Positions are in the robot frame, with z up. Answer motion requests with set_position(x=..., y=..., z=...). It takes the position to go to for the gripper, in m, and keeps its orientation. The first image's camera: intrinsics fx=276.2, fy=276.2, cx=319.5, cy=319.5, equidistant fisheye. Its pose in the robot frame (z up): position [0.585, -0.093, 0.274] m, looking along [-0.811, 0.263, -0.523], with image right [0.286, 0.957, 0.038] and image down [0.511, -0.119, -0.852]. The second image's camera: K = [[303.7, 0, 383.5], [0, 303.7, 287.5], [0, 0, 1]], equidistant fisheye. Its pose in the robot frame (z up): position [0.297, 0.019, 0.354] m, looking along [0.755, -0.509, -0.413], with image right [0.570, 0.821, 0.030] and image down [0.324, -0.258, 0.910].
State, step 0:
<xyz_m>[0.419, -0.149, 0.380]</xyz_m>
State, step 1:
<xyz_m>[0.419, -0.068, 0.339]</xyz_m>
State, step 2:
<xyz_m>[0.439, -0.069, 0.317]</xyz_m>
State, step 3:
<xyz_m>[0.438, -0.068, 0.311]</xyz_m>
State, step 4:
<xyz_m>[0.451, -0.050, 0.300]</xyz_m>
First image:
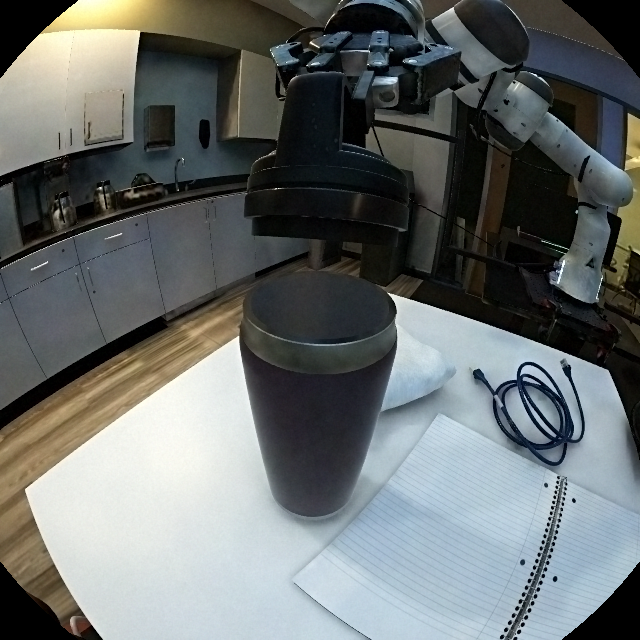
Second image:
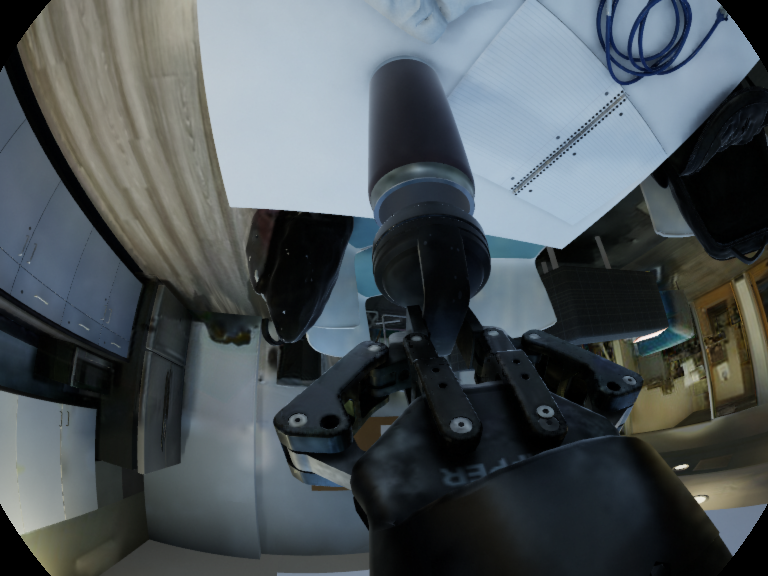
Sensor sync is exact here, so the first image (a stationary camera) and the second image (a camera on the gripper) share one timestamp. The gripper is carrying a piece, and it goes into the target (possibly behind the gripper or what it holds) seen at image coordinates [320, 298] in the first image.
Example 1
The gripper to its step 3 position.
set_position(x=0.438, y=-0.068, z=0.311)

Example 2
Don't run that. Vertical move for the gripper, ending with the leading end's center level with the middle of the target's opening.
set_position(x=0.451, y=-0.050, z=0.270)
